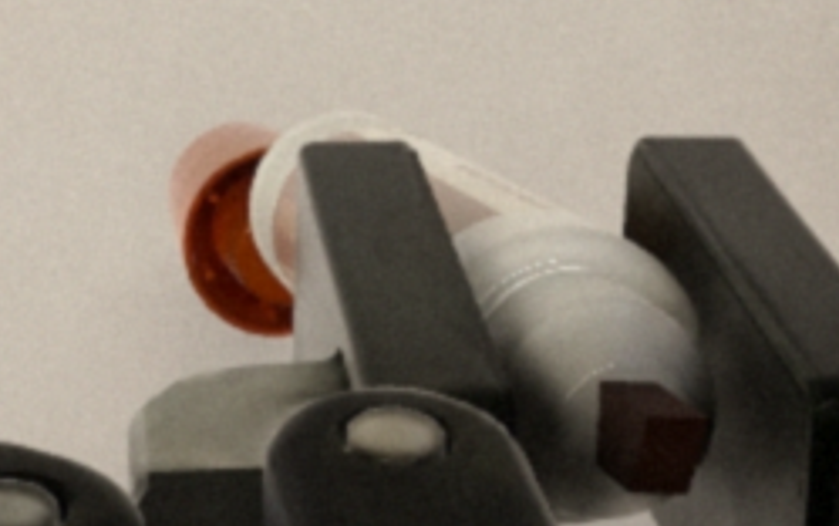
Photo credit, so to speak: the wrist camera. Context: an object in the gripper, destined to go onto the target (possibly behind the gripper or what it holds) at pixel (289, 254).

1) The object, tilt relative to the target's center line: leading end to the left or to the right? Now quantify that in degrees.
Right, 3°
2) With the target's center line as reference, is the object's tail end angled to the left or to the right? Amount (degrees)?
Left, 3°
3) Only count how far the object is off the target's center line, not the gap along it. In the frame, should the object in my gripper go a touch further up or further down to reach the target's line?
down
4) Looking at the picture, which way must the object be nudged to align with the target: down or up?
Down
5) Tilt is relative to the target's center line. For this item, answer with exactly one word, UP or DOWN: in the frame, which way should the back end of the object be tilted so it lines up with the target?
DOWN
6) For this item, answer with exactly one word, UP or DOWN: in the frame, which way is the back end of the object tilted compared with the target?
UP
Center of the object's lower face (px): [344, 207]
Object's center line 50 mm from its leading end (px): [442, 282]
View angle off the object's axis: 10°
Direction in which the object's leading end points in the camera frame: [-0.06, -0.01, 1.00]
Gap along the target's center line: 0.20 cm
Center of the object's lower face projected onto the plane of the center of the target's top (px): [340, 203]
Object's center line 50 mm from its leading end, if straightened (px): [480, 345]
